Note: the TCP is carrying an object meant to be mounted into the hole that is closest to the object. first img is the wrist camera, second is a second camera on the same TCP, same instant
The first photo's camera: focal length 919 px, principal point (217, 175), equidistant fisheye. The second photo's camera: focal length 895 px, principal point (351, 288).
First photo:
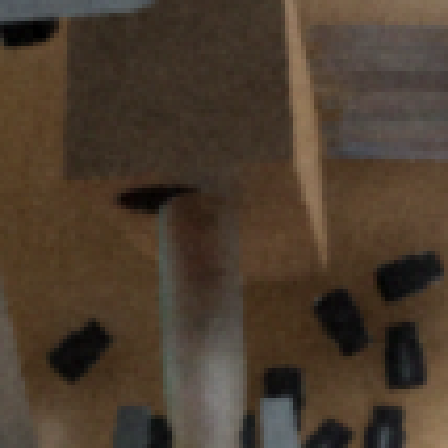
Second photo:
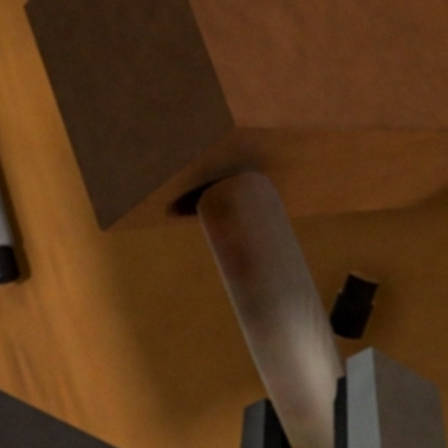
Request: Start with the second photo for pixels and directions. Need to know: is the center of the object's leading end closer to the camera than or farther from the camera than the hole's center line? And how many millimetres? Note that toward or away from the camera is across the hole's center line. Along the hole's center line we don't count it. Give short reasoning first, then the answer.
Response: The second photo: leading end at (231, 186), hole at (214, 196)
The first photo: leading end at (197, 200), hole at (161, 200)
Let g be the gap along the axis, d the offset away from the second photo's camera, and s the offset to the right in the second photo
s ≈ 2.6 mm
In the second photo it looks -0.5 mm out along the axis: 0.95 g + 0.3 d = -0.5
In the first photo it looks 4.9 mm across the axis (right is positive): -0.54 d + 0.84 s = 4.9
Solving: g = 1.1 mm, d = -5.0 mm
Final answer: 5.0 mm closer
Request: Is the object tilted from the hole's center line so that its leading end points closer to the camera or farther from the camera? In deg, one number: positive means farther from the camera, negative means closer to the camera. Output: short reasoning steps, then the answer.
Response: If it were straight, the object would be seen about 72° from end-on
It's seen about 73° from end-on
Its back end leans 73 - 72 = 1° farther from the camera, so its leading end points closer to the camera
Final answer: -1
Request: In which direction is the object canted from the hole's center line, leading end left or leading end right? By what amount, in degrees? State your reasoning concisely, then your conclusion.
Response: Leading end at (231, 186)
30 mm back along its center line: (314, 399)
If it were straight, that would be at (310, 401)
The difference has a component of 4.4 px right
At about 7.94 px/mm, that's 4.4 / 7.94 = 0.6 mm
Its back end leans asin(0.6 / 30) = 1° that way, so its leading end points left
Final answer: 1° left
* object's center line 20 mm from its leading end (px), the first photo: (203, 348)
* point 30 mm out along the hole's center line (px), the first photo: (166, 418)
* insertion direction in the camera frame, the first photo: [-0.04, -0.95, 0.31]
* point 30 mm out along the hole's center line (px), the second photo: (289, 402)
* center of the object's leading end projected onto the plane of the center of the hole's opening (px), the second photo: (228, 179)
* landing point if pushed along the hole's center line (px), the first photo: (197, 193)
